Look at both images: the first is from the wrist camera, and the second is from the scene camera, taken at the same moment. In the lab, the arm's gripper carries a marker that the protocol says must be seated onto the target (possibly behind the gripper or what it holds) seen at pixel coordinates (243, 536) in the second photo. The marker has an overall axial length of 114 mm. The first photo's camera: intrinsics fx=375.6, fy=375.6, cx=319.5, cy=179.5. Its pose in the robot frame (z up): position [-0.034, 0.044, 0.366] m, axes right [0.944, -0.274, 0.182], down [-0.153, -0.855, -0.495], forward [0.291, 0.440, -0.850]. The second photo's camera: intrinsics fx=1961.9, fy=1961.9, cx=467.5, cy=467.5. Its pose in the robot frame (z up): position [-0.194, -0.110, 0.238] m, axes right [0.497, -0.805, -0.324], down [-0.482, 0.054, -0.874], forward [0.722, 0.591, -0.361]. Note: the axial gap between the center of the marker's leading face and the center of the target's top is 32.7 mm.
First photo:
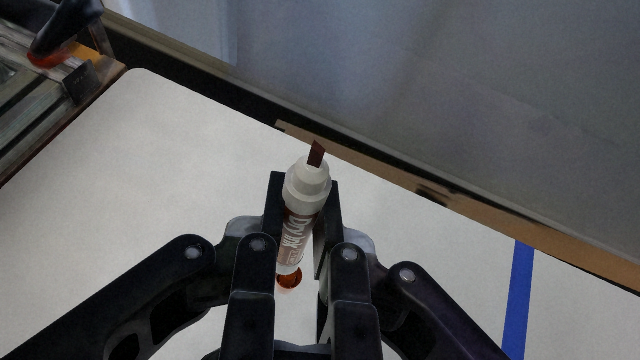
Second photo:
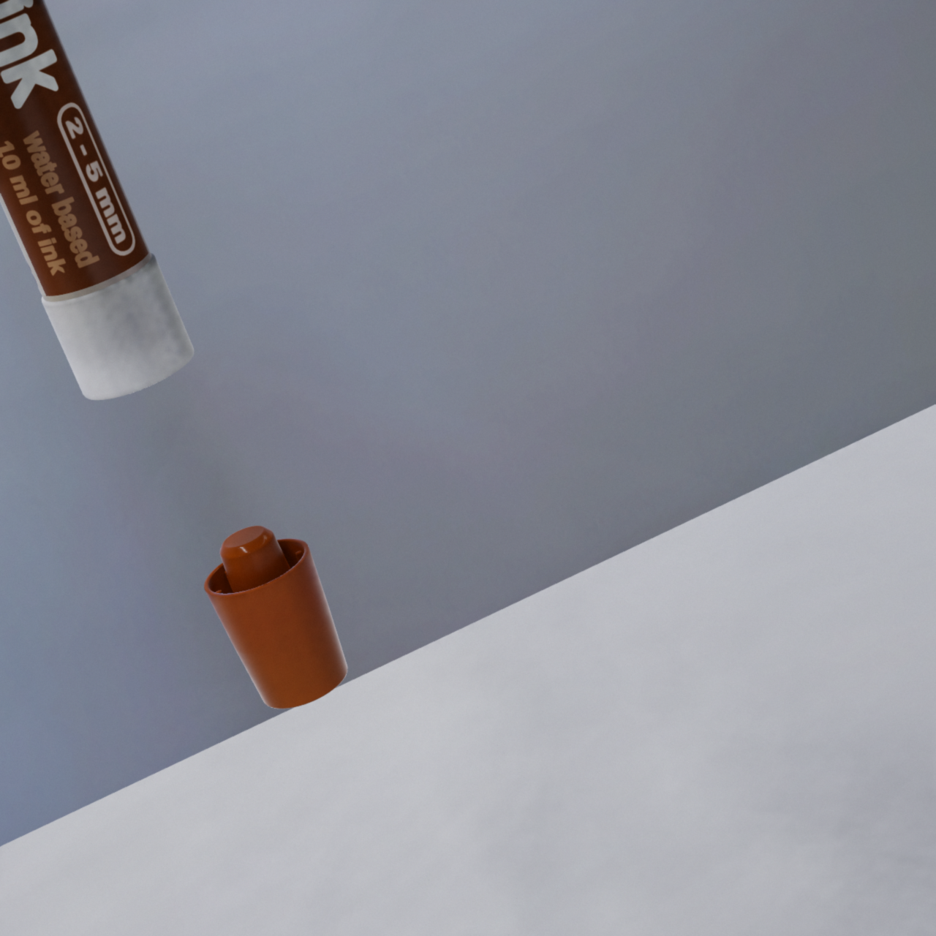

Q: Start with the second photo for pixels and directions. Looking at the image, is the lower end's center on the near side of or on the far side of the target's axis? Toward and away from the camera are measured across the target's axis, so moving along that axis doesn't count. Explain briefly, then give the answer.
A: The second photo: lower end at (139, 373), target at (243, 536)
The first photo: lower end at (284, 259), target at (289, 272)
Let g be the gap along the axis, d the offset away from the second photo's camera, and s the offset to the right in the second photo
s ≈ -4.9 mm
In the second photo it looks 28.9 mm out along the axis: 0.94 g + 0.35 d = 28.9
In the first photo it looks 5.6 mm out along the axis: 0.3 g + 0.95 d - 0.13 s = 5.6
Solving: g = 32.6 mm, d = -5.1 mm
Answer: Near side

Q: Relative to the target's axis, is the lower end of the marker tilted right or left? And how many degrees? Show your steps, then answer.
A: Lower end at (139, 373)
30 mm back along its center line: (60, 190)
If it were straight, that would be at (60, 189)
The difference has a component of 0.2 px left
At about 6.93 px/mm, that's 0.2 / 6.93 = 0.0 mm
Its upper end leans asin(0.0 / 30) = 0° that way
Answer: 0 degrees
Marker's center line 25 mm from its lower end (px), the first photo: (289, 244)
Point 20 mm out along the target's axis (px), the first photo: (293, 263)
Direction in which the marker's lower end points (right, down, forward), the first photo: [-0.18, 0.49, 0.86]
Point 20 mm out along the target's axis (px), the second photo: (196, 426)
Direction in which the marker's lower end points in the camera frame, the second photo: [0.32, 0.87, 0.37]
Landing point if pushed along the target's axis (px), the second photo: (219, 559)
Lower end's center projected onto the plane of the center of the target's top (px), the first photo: (279, 275)
